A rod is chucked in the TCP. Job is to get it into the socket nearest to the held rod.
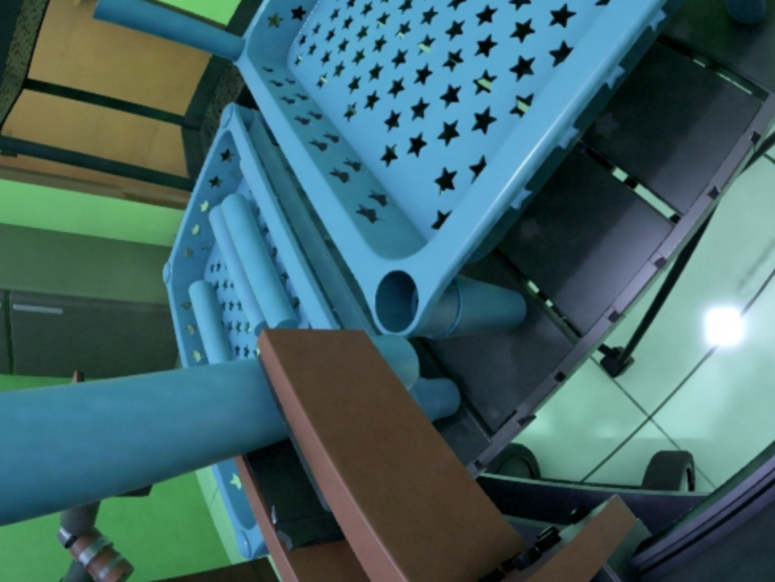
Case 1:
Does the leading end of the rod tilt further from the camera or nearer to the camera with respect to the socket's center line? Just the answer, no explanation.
further

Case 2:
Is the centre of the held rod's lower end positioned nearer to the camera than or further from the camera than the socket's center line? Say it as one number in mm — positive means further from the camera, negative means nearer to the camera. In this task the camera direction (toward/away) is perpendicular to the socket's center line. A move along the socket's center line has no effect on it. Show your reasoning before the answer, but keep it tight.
Leading end at (396,362), socket at (394,301)
Gap along the axis ≈ 3.7 mm
Pushed straight in, it lands at (405,362)
Its miss has a component of 10.9 px nearer to the camera
Scale that way ≈ 2.3 px/mm
Offset = 10.9 / 2.3 = 4.7 mm
Final answer: -4.7

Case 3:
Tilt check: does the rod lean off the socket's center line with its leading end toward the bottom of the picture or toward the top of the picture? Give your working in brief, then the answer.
Leading end at (396,362)
50 mm back along its center line: (253,402)
If it were straight, that would be at (238,368)
The difference has a component of 30.6 px toward the bottom of the picture
At about 4.51 px/mm, that's 30.6 / 4.51 = 6.8 mm
Its back end leans asin(6.8 / 50) = 8° that way, so its leading end points toward the top of the picture
Final answer: up
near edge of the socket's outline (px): (417,299)
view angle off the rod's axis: 40 degrees
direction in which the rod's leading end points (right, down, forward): [0.54, -0.03, 0.84]
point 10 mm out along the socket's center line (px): (370,299)
